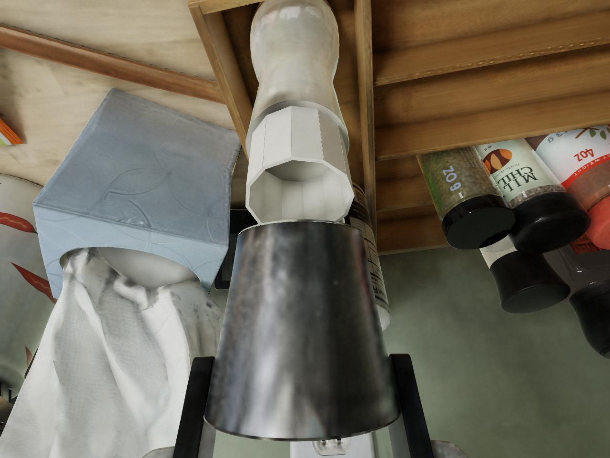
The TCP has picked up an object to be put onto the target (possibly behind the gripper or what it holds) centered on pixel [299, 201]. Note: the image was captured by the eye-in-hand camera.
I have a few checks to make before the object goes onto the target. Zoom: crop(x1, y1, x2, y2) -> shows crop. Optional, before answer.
crop(170, 80, 530, 440)
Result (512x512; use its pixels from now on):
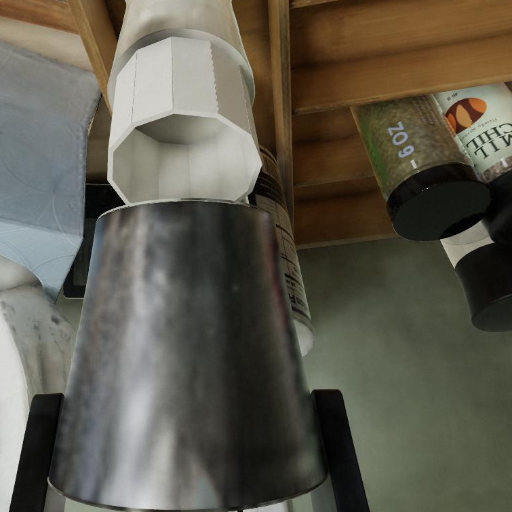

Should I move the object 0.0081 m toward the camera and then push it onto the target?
Not yet. Swing the object's back end 25° toward the camera, pivoting on its leading end. Then make that move, and guide it straight on.
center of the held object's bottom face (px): (185, 224)
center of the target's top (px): (184, 172)
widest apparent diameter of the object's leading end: 179 px
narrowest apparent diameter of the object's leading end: 45 px
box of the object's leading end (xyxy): [95, 197, 274, 242]
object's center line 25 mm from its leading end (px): (187, 318)
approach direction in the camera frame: [-0.04, -0.76, 0.65]
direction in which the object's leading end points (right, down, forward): [-0.02, -0.96, 0.27]
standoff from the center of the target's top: 0.0119 m
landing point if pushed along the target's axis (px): (184, 192)
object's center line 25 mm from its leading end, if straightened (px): (188, 306)
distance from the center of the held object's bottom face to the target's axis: 0.0081 m
